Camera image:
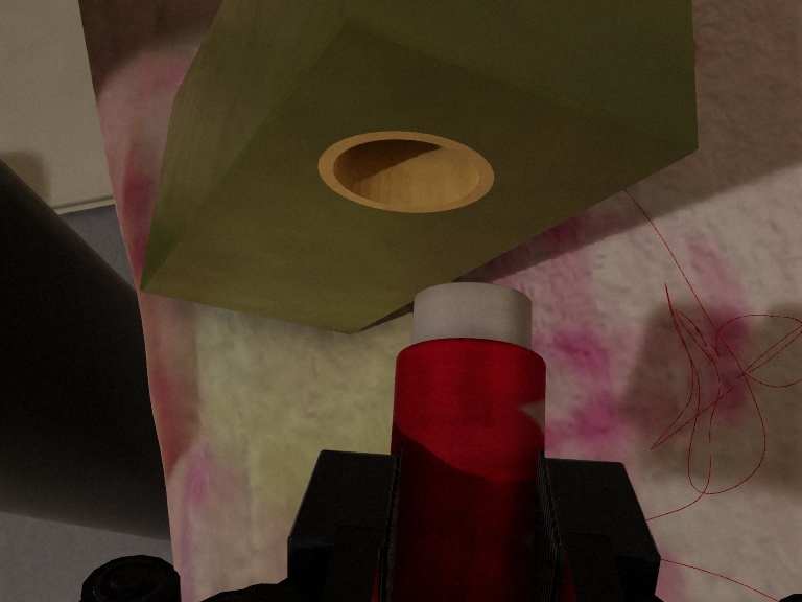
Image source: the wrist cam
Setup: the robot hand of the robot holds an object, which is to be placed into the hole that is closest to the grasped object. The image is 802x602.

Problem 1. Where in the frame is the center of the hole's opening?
(405,175)
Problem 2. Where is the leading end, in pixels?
(472,301)
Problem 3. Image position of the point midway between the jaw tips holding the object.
(465,496)
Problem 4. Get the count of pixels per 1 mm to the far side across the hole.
3.5
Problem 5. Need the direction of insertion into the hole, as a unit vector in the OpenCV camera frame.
[0.07, -0.95, 0.32]
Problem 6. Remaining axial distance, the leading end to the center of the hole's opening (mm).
16 mm
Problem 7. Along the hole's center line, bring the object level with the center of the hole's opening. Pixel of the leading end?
(478,184)
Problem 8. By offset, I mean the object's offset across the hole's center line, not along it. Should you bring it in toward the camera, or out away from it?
In toward the camera
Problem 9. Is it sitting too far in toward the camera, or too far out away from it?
Too far out away from it
